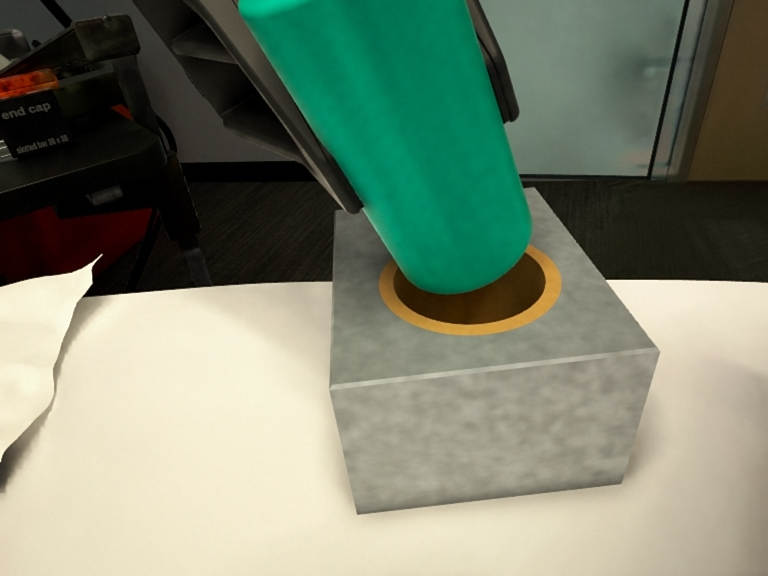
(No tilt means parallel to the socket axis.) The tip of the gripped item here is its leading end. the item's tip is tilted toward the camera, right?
no
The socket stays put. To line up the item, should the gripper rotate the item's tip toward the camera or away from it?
Rotate the tip 16° toward the camera.
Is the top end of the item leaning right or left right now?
Left
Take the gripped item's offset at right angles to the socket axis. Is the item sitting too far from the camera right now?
Yes
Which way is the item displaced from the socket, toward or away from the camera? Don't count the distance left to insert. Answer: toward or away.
away
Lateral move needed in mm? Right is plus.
1 mm
